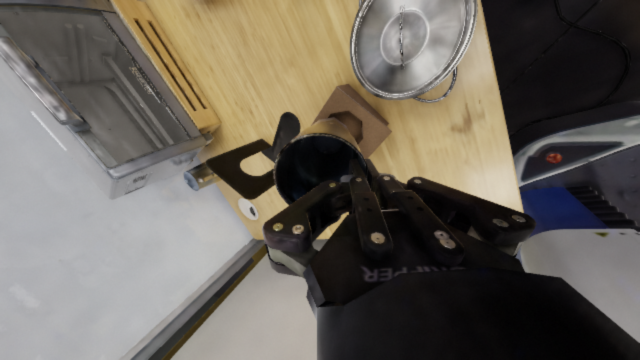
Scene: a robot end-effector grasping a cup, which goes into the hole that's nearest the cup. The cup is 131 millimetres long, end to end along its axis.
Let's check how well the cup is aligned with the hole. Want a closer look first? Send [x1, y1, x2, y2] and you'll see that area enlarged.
[280, 90, 400, 210]
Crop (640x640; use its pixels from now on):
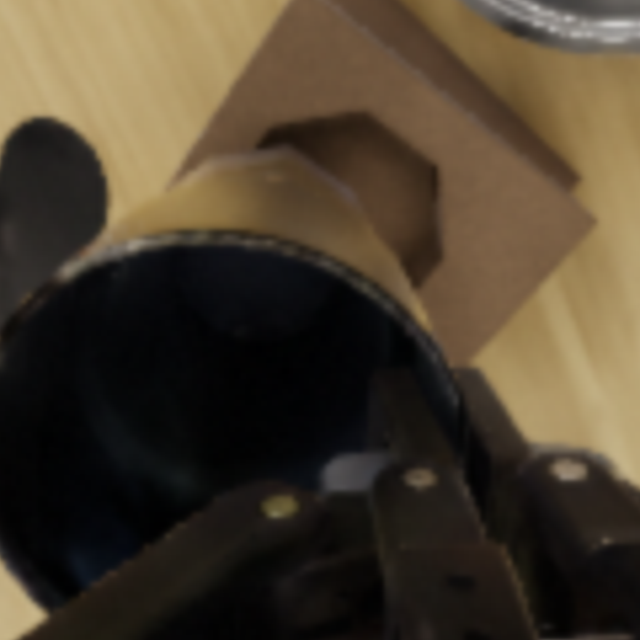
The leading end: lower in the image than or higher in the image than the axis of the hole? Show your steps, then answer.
Leading end at (264,248), hole at (331,230)
Gap along the axis ≈ 4.1 mm
Pushed straight in, it lands at (264,244)
Its miss has a component of 15.8 px toward the bottom of the picture
Scale that way ≈ 3.71 px/mm
Offset = 15.8 / 3.71 = 4.3 mm
So: lower
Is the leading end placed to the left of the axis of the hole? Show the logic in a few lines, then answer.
Leading end at (264,248), hole at (331,230)
Gap along the axis ≈ 4.1 mm
Pushed straight in, it lands at (264,244)
Its miss has a component of 65.6 px left
Scale that way ≈ 3.74 px/mm
Offset = 65.6 / 3.74 = 17.5 mm
So: yes
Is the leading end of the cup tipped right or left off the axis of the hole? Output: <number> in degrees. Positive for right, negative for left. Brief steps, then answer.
Leading end at (264,248)
50 mm back along its center line: (251,310)
If it were straight, that would be at (253,310)
The difference has a component of 2.2 px left
At about 4.5 px/mm, that's 2.2 / 4.5 = 0.5 mm
Its rear end leans asin(0.5 / 50) = 1° that way, so its leading end points right
So: 1
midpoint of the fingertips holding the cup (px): (421,416)
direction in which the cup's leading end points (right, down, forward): [0.10, -0.48, 0.87]
